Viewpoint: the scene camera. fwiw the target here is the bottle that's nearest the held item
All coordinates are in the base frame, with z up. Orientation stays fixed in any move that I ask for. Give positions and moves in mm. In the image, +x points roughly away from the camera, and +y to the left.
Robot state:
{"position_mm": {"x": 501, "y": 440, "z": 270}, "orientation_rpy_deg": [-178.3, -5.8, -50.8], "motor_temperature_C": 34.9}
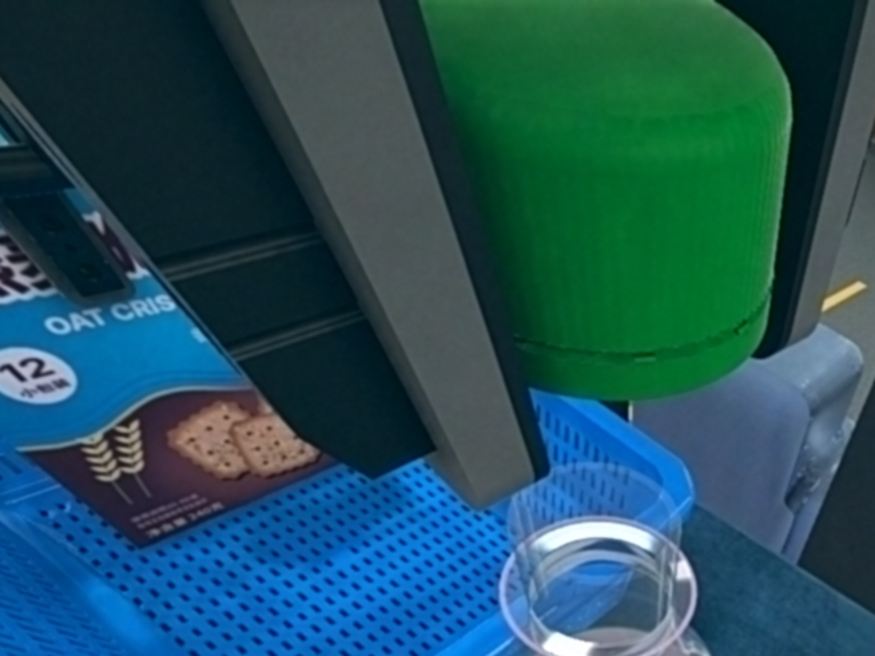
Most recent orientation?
[-178.3, -5.8, -50.8]
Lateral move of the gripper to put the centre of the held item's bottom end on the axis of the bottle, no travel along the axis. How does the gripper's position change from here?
{"x": 3, "y": 2, "z": 0}
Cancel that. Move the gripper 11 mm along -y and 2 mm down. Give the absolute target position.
{"x": 501, "y": 429, "z": 268}
